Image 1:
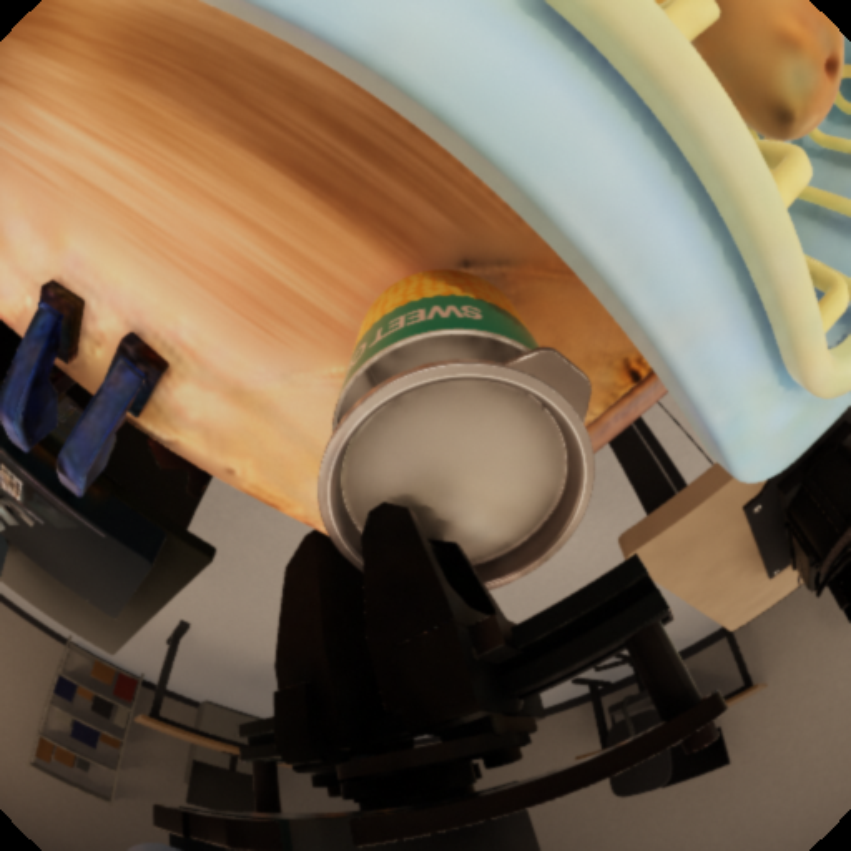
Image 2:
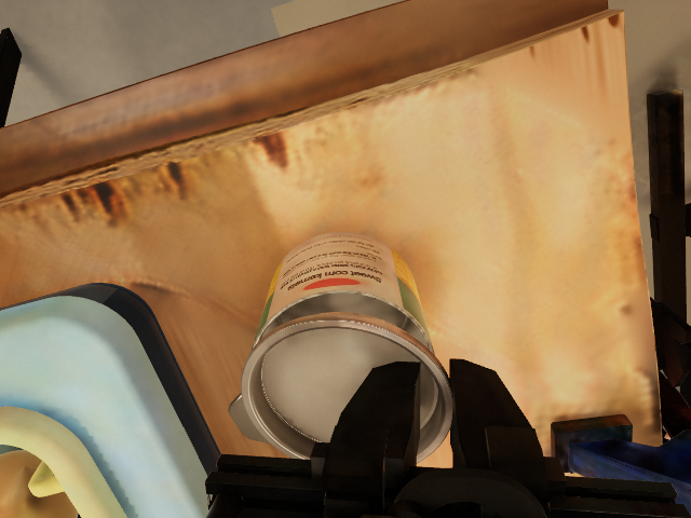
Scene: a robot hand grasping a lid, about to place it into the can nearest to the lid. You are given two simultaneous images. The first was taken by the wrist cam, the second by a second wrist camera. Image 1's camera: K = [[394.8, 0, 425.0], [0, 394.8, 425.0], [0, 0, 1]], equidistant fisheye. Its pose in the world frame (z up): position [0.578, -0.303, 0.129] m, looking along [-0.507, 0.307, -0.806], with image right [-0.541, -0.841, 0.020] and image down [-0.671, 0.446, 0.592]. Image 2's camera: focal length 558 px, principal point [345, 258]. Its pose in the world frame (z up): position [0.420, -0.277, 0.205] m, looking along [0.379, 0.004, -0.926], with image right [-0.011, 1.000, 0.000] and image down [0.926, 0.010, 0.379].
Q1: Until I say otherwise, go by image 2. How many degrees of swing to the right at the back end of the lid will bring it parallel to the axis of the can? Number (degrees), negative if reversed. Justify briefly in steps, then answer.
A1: Leading end at [349, 383]
10 mm back along its center line: [344, 408]
If it were straight, that would be at [349, 404]
The difference has a component of 5.0 px to the left
At about 3.5 px/mm, that's 5.0 / 3.5 = 1.4 mm
Its back end leans asin(1.4 / 10) = 8° that way, so its leading end points to the right
Final answer: 8
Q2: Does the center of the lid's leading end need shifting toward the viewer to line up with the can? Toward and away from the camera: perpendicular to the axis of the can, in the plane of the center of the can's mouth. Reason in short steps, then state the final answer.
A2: Image 2: leading end at [349, 383], can at [342, 374]
Image 1: leading end at [456, 481], can at [453, 443]
Let g be the gap along the axis, d the offset away from image 2's camera, and s the offset to the right in image 2
s ≈ 1.9 mm
In image 2 it looks 2.8 mm out along the axis: 0.56 g + 0.83 d - 0.01 s = 2.8
In image 1 it looks 9.0 mm out along the axis: 0.63 g - 0.7 d + 0.33 s = 9.0
Solving: g = 9.8 mm, d = -3.2 mm
Final answer: No
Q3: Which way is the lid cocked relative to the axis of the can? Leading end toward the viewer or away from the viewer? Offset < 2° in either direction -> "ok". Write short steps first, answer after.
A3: Leading end at [349, 383]
10 mm back along its center line: [344, 408]
If it were straight, that would be at [349, 404]
The difference has a component of 4.3 px away from the viewer
At about 2.88 px/mm, that's 4.3 / 2.88 = 1.5 mm
Its back end leans asin(1.5 / 10) = 9° that way, so its leading end points toward the viewer
Final answer: Toward
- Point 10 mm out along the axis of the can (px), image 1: [456, 471]
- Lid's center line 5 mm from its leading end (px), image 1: [459, 493]
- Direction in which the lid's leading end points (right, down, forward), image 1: [-0.06, -0.42, 0.91]
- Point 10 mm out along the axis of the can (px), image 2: [342, 393]
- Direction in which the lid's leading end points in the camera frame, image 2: [0.14, -0.51, 0.85]
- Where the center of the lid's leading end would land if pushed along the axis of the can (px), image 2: [348, 366]
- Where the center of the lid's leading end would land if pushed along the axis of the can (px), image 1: [453, 454]
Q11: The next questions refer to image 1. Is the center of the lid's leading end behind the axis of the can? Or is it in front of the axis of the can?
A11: Behind
